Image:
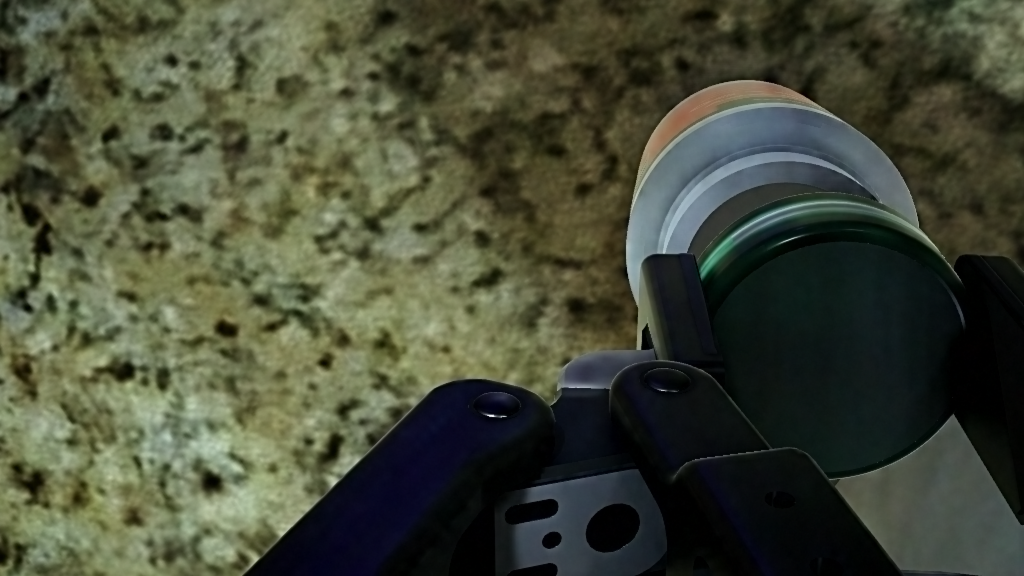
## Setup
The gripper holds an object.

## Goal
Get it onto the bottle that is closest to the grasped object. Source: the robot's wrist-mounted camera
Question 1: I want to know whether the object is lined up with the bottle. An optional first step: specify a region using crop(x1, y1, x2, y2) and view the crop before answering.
crop(464, 10, 1024, 570)
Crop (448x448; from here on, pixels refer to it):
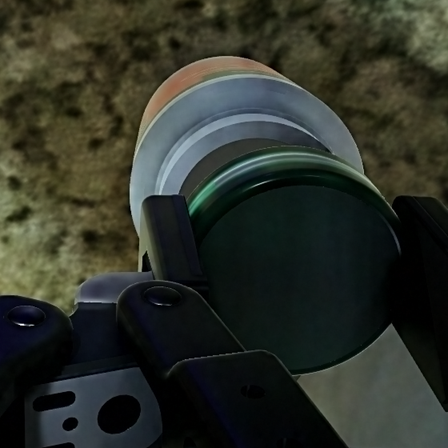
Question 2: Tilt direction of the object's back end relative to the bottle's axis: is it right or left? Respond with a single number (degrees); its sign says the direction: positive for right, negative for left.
4
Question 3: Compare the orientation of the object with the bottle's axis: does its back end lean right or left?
right
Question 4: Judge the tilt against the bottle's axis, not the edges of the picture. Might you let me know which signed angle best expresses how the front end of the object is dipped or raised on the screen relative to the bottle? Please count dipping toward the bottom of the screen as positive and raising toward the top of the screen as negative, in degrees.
-10°
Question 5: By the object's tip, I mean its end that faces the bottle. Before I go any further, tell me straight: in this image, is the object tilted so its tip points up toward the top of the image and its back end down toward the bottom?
Yes
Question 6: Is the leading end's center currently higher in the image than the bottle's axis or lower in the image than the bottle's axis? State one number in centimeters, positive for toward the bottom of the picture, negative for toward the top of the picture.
0.30
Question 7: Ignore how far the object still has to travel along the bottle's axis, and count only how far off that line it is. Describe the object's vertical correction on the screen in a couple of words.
Move it up
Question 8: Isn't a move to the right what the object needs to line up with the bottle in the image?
No
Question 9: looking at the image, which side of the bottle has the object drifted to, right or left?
right
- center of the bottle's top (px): [254, 216]
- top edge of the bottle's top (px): [260, 120]
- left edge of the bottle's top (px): [157, 213]
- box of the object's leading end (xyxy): [171, 144, 389, 340]
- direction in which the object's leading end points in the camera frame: [0.05, -0.40, 0.92]
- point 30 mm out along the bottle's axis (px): [272, 257]
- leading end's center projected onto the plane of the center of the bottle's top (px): [272, 231]
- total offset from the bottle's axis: 0.46 cm
